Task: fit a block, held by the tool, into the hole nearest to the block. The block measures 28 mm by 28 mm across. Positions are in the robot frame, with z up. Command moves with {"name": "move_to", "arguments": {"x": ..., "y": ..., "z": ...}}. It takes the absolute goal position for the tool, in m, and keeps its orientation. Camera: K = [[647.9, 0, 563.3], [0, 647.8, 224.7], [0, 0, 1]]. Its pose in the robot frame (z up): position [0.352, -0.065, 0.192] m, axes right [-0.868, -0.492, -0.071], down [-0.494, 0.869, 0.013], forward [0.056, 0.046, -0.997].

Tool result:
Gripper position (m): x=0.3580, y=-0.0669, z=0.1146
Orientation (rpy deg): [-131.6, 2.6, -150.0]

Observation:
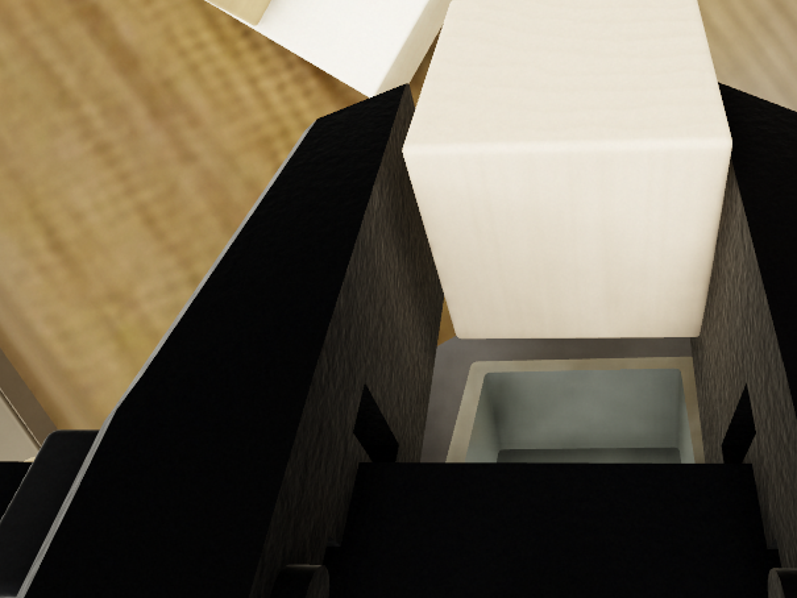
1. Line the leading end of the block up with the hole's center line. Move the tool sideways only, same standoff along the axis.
{"name": "move_to", "arguments": {"x": 0.3563, "y": -0.0617, "z": 0.1244}}
